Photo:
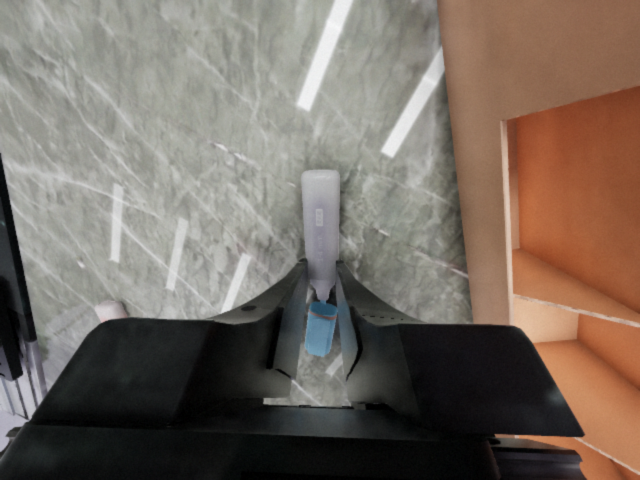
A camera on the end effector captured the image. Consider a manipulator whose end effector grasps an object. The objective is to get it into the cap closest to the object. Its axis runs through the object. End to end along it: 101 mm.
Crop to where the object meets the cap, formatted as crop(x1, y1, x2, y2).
crop(280, 250, 380, 350)
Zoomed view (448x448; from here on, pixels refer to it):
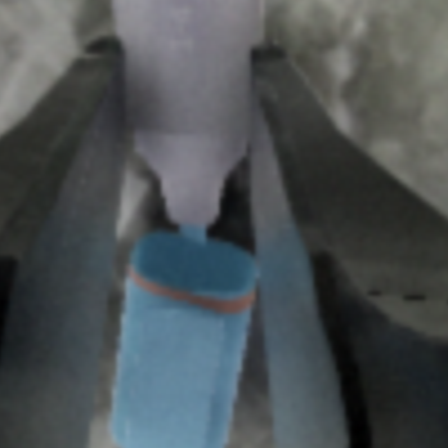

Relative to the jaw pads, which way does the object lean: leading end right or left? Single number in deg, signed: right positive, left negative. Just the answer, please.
0

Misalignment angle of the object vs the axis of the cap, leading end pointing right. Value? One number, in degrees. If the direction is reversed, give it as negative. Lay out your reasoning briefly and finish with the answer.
Leading end at [198, 241]
30 mm back along its center line: [195, 99]
If it were straight, that would be at [221, 96]
The difference has a component of 24.4 px left
At about 6.05 px/mm, that's 24.4 / 6.05 = 4.0 mm
Its back end leans asin(4.0 / 30) = 8° that way, so its leading end points right
Answer: 8
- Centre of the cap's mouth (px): [194, 262]
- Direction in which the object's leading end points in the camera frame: [0.02, 0.91, 0.41]
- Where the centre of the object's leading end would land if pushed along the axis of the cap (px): [195, 263]
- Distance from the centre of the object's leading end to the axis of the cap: 0.2 mm
